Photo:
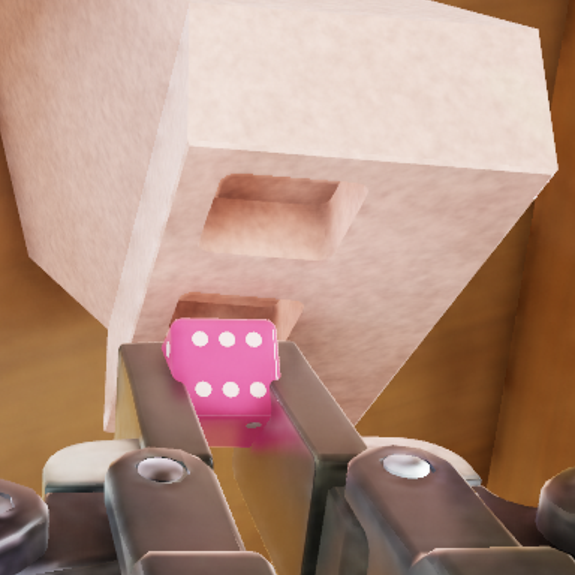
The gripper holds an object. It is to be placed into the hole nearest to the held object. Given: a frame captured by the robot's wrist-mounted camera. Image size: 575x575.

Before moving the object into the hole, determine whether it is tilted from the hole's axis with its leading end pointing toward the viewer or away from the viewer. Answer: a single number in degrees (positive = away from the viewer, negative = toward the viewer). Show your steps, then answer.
If it were straight, the object would be seen about 62° from end-on
It's seen about 67° from end-on
Its tail end leans 67 - 62 = 5° away from the viewer, so its leading end points toward the viewer
Final answer: -5
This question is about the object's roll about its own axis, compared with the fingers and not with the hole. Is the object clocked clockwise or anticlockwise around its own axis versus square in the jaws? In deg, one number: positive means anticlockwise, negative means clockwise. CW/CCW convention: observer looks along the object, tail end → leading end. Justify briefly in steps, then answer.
Across its leading end, its midline runs from [162, 335] to [264, 336]
Square in the fingers, that would run from [161, 336] to [264, 336]
So it's rolled about 2° clockwise
Final answer: -2
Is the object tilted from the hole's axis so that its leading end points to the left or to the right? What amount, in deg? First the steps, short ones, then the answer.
Leading end at [213, 336]
10 mm back along its center line: [218, 404]
If it were straight, that would be at [213, 402]
The difference has a component of 5.4 px to the right
At about 7.65 px/mm, that's 5.4 / 7.65 = 0.7 mm
Its tail end leans asin(0.7 / 10) = 4° that way, so its leading end points to the left
Final answer: Left, 4°
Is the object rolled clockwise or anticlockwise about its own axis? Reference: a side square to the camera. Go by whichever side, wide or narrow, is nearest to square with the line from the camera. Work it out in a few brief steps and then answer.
Across its leading end, its midline runs from [162, 335] to [264, 336]
Square to the camera, that would run from [161, 340] to [265, 331]
So it's rolled about 14° clockwise
Final answer: Clockwise
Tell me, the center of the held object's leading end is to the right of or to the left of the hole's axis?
Left
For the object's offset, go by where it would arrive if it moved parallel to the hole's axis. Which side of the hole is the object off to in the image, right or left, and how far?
Left, 2.4 mm
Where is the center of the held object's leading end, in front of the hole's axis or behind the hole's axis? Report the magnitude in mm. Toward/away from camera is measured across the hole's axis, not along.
In front, 7.9 mm
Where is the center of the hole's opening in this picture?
[231, 325]
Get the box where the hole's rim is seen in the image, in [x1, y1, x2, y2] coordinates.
[161, 290, 307, 357]
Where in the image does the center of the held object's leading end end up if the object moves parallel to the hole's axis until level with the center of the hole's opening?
[213, 299]
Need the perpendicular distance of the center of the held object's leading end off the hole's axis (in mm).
8.3 mm
